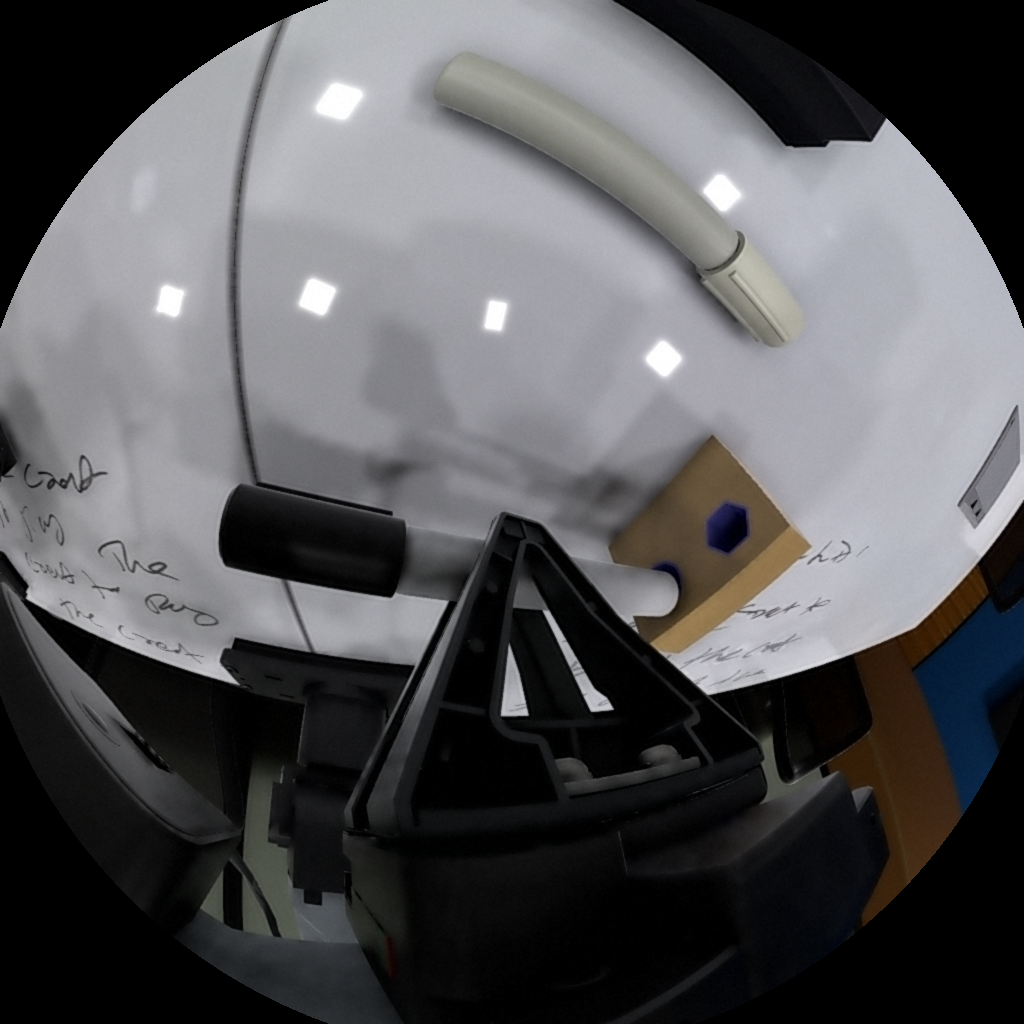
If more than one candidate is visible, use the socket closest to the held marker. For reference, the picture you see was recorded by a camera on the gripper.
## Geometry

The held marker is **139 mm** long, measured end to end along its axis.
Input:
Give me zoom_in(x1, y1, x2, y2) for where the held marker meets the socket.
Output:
zoom_in(550, 500, 730, 680)
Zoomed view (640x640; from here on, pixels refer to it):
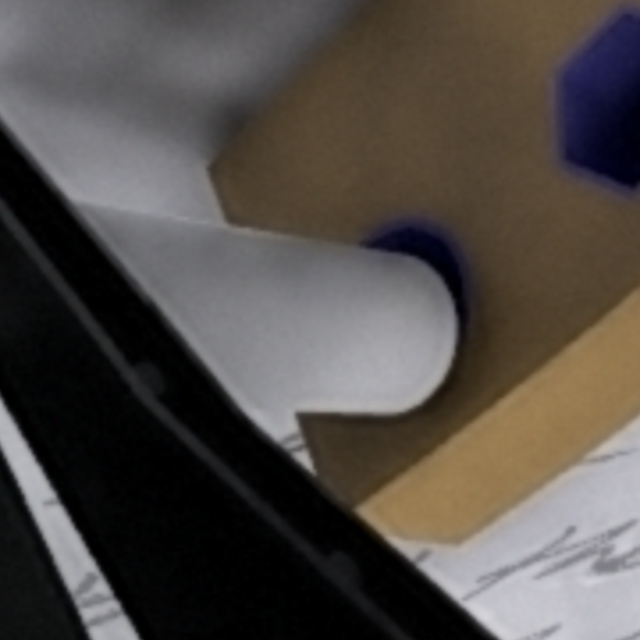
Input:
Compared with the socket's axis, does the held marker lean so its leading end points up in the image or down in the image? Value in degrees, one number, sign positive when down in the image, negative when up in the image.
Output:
-7
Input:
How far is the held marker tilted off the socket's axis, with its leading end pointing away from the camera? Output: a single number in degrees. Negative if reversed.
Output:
3
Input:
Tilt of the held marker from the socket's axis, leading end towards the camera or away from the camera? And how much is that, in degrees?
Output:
away, 3°
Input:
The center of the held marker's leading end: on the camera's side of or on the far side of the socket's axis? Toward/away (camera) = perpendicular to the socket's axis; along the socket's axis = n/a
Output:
camera's side
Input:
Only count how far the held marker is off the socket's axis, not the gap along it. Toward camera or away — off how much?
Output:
4.1 mm toward the camera.
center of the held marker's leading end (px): (400, 334)
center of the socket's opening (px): (393, 312)
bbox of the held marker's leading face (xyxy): [342, 256, 463, 413]
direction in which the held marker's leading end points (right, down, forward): [0.87, 0.20, 0.45]
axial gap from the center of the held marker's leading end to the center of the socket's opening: 2.5 mm
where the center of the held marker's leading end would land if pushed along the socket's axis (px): (414, 339)
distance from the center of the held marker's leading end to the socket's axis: 4.6 mm
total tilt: 7°
